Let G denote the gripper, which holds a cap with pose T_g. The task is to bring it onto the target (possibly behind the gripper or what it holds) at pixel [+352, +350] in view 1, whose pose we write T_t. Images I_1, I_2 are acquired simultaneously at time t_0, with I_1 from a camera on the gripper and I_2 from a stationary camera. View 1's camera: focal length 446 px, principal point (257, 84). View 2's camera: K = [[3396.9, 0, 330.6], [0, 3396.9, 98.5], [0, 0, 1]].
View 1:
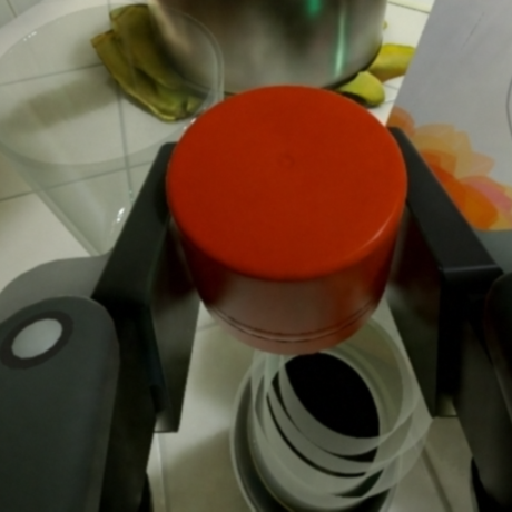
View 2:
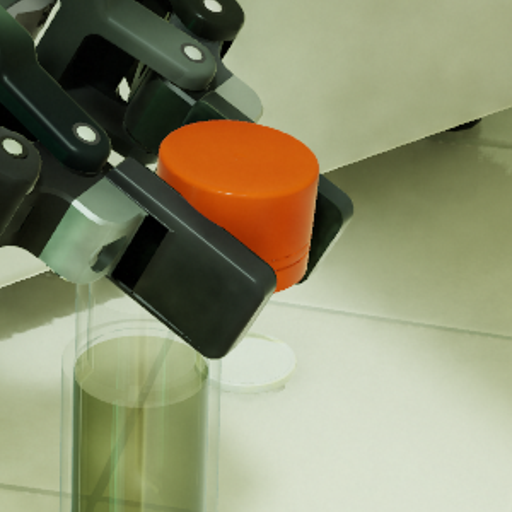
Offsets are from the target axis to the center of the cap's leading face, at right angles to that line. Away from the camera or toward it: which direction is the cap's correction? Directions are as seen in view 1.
Toward the camera.
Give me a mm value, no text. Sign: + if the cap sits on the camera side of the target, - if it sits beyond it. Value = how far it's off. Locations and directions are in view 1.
-9.9
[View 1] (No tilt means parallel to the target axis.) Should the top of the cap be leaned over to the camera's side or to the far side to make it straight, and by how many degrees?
To the camera's side, 3 degrees.
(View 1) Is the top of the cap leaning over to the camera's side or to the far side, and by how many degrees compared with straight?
To the far side, 3 degrees.
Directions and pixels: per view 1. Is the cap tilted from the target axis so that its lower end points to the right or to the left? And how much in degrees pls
4° right
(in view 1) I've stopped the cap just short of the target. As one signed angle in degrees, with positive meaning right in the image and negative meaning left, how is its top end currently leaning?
-4°
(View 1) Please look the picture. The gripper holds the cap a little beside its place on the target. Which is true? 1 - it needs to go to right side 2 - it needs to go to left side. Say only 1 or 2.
1
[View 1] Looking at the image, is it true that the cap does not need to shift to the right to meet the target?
No
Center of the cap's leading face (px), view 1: (288, 248)
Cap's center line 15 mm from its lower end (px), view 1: (285, 194)
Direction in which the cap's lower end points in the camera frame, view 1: [0.08, 0.75, 0.66]
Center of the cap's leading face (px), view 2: (226, 257)
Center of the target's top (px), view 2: (142, 286)
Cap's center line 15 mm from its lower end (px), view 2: (235, 190)
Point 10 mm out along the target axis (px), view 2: (143, 242)
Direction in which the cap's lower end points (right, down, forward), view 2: [-0.13, 0.89, 0.44]
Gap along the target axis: 6.0 mm
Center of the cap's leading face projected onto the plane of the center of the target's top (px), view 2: (225, 283)
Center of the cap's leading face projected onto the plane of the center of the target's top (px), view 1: (287, 263)
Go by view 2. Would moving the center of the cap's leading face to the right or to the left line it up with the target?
Left
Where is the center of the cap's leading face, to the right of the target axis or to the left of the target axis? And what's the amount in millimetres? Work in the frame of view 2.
16.1 mm right
